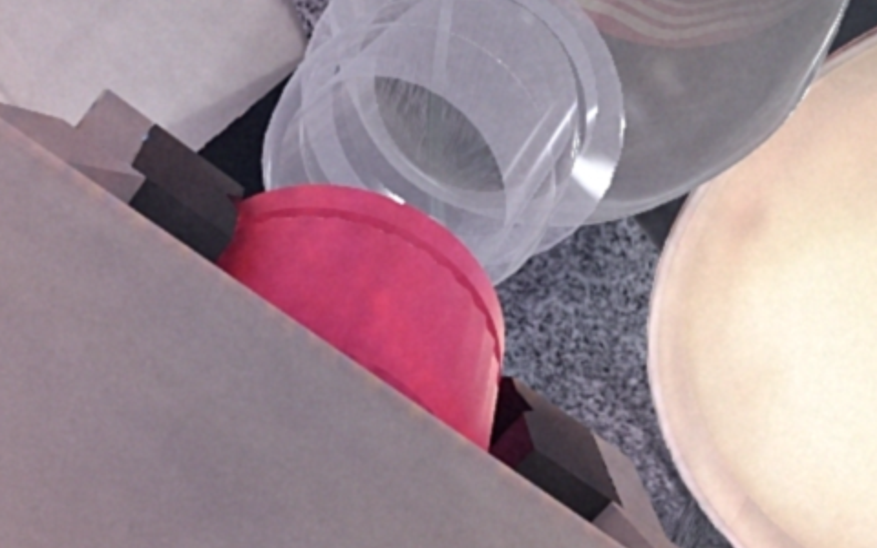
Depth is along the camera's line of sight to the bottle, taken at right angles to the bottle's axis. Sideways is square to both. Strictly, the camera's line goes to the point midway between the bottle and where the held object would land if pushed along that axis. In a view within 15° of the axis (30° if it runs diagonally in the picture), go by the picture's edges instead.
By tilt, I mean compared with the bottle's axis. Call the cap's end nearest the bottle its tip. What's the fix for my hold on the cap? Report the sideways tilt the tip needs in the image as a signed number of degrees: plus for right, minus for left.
13.0°

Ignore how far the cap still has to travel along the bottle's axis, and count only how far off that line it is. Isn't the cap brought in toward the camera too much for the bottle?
No

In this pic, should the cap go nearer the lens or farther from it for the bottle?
Nearer
